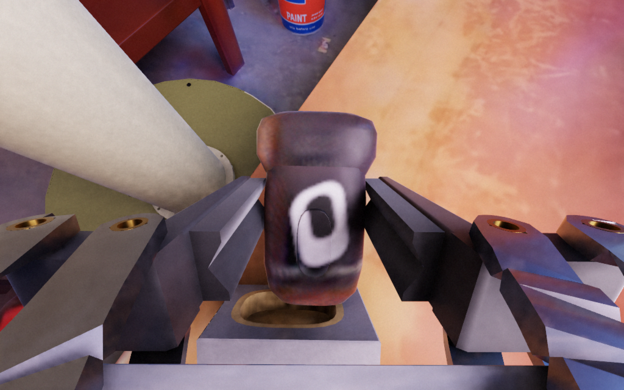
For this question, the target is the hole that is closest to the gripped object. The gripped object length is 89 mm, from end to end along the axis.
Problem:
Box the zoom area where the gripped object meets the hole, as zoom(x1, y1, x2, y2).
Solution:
zoom(110, 70, 410, 370)
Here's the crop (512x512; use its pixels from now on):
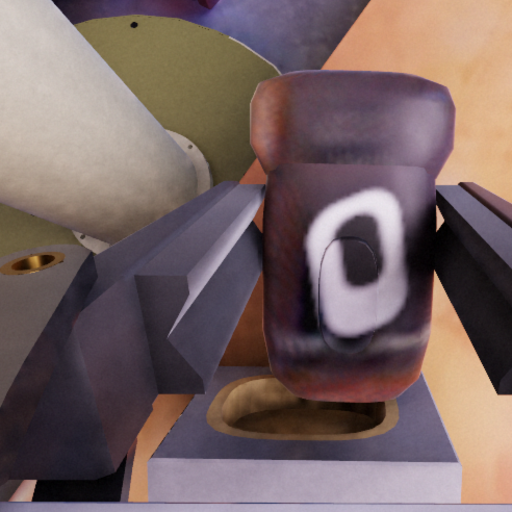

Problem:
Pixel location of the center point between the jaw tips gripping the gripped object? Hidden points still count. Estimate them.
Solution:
[348, 217]

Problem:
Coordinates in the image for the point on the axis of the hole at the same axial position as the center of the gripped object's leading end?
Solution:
[305, 400]

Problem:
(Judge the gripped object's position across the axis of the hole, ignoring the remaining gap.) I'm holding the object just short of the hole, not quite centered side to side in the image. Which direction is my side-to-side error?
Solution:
Rightward.

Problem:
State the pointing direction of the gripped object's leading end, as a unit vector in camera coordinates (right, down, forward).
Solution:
[-0.03, 0.99, 0.10]

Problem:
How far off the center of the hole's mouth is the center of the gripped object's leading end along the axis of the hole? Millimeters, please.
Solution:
0.4 mm

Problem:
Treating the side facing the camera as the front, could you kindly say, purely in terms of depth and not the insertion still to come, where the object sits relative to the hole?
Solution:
Behind it

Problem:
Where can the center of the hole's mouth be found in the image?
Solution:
[305, 402]

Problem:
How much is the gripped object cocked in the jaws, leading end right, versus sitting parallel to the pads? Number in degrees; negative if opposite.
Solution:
-1

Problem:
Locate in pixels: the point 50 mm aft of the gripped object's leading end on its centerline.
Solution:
[349, 222]

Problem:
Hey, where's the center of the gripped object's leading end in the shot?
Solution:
[344, 388]

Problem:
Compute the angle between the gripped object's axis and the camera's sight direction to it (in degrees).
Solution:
58°

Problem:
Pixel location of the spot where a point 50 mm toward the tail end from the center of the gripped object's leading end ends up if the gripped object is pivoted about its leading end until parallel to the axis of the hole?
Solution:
[347, 221]

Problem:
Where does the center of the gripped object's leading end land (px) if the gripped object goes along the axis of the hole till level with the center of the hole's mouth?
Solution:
[344, 389]

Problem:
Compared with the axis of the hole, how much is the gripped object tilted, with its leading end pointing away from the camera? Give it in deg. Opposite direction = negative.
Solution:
1

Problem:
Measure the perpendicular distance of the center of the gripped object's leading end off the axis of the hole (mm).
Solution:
12.9 mm
